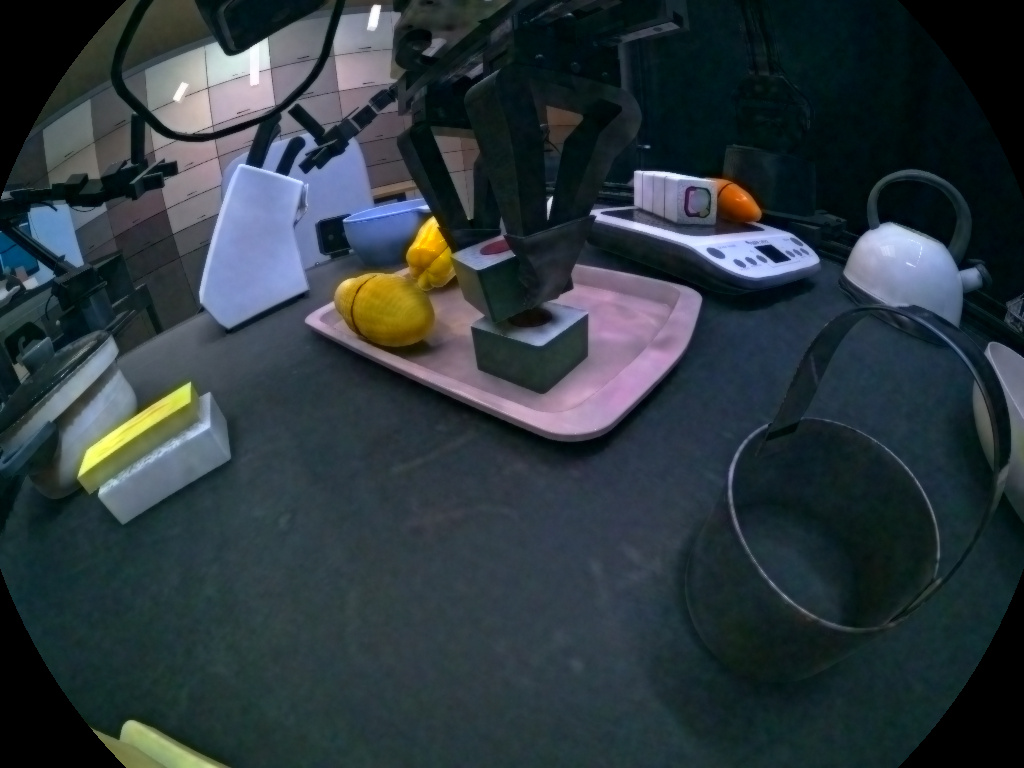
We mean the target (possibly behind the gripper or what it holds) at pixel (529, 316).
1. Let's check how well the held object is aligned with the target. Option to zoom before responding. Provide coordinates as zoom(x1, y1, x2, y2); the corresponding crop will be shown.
zoom(350, 170, 620, 440)
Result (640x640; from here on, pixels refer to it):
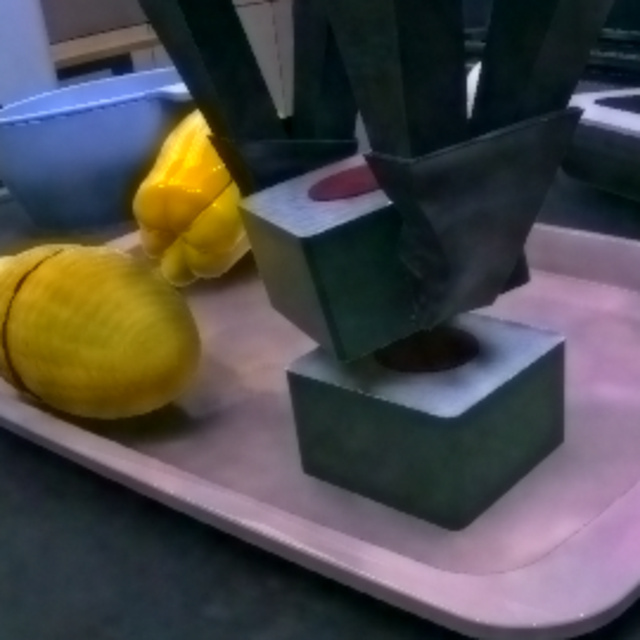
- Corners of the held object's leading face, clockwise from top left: (269, 307), (431, 239), (536, 283), (344, 368)
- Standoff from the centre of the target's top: 7.7 mm

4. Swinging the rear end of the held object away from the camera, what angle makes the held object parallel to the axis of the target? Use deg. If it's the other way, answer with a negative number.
1
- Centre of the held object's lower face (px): (394, 294)

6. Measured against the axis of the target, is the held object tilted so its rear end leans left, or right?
Left
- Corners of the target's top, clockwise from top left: (277, 364), (407, 294), (571, 331), (452, 416)
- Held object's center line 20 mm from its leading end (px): (364, 189)

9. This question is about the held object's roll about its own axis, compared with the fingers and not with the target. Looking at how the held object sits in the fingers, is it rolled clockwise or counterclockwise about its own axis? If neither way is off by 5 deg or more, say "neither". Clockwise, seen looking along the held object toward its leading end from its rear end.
Clockwise

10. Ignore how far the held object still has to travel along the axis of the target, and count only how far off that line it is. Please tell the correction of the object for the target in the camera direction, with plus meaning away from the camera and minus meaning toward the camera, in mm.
-6.4 mm

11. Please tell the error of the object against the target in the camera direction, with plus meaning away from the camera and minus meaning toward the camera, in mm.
+6.4 mm
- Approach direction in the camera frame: [0.09, 0.82, 0.57]
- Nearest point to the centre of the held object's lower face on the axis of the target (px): (423, 305)

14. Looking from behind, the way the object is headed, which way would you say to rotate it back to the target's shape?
Counterclockwise.

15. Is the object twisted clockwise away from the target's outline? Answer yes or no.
Yes
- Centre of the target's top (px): (426, 346)
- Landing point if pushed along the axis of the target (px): (397, 334)
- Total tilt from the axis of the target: 9 deg
